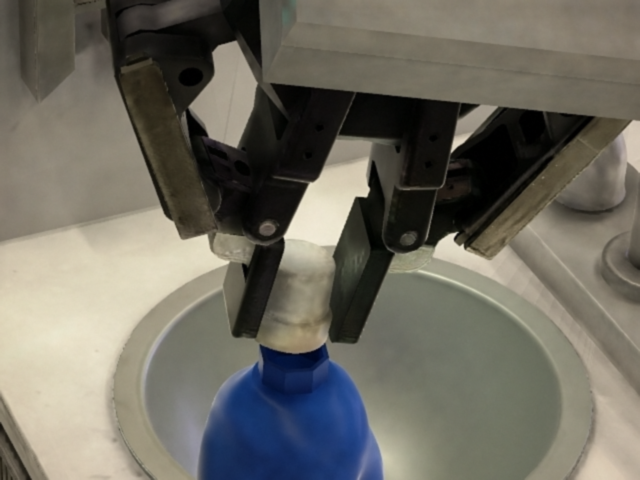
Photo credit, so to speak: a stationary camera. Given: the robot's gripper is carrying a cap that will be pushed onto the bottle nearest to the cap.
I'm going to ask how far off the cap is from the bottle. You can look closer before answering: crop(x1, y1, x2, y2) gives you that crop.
crop(210, 230, 400, 420)
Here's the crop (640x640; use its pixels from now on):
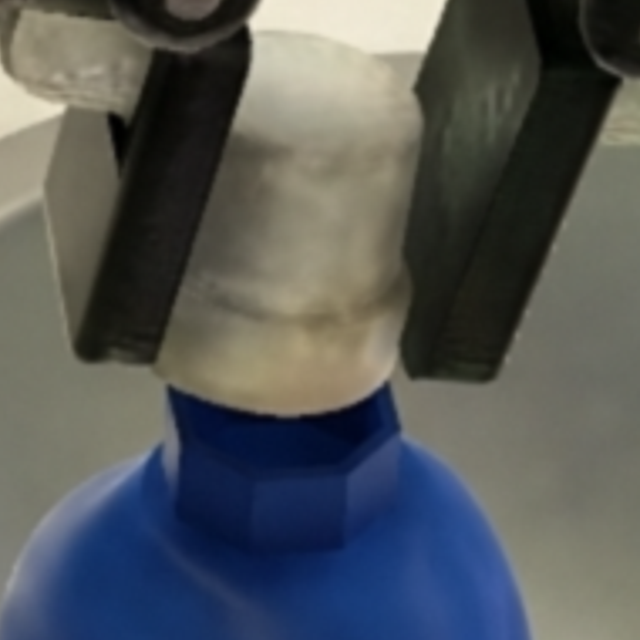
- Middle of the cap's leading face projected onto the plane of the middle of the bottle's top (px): [244, 404]
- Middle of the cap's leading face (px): [247, 327]
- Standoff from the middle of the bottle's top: 0.81 cm
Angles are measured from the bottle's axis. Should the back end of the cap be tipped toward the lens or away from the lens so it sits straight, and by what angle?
Toward the lens, 3°
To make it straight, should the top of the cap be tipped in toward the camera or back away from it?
It should be tipped 3 degrees in toward the camera.
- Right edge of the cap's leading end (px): [395, 356]
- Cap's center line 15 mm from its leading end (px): [288, 179]
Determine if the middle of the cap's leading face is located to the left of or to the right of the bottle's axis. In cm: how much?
Left, 0.32 cm
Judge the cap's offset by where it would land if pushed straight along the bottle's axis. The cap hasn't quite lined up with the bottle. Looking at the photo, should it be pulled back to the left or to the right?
It should be pulled back to the right.
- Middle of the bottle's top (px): [282, 406]
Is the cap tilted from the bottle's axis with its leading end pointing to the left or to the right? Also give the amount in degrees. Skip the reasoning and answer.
Left, 11 degrees
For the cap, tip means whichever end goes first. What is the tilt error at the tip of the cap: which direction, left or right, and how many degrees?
Left, 11°
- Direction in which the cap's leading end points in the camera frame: [-0.23, 0.81, 0.53]
